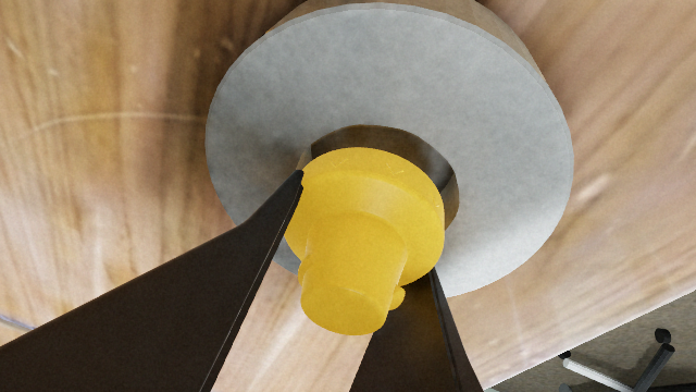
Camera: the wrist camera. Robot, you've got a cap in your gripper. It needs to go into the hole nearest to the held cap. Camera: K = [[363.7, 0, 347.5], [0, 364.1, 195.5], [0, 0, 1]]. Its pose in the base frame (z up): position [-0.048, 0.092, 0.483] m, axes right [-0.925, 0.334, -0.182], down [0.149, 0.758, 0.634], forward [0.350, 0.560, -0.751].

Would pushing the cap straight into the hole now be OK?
Not yet. Move the cap 1.3 mm right and 3.8 mm closer to the camera. Then push it straight in.
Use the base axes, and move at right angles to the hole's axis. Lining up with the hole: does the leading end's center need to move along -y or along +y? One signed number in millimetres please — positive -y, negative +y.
2.8
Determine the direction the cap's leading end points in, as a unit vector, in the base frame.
[-0.01, 0.01, -1.00]
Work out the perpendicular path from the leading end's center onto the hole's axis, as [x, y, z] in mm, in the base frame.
[-2.8, -2.8, 0.0]
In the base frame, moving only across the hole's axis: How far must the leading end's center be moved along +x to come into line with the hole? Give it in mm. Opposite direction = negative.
-2.8
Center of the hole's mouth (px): (373, 198)
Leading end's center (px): (365, 212)
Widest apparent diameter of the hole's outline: 167 px
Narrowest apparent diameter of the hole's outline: 127 px
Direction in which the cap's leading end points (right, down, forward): [0.19, -0.63, 0.75]
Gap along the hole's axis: 1.7 mm
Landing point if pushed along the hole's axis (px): (366, 207)
